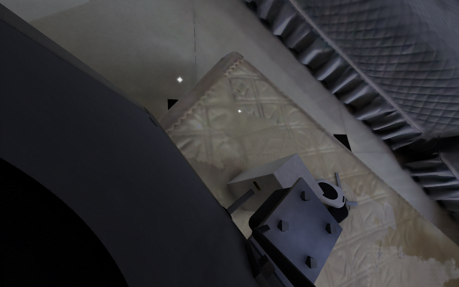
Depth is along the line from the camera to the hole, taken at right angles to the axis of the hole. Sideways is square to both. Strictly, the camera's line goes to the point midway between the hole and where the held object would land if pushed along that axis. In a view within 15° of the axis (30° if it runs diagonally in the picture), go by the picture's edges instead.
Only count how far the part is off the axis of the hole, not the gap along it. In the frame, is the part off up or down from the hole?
down
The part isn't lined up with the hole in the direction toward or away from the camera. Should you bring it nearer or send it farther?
Nearer
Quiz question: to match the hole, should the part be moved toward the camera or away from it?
Toward it
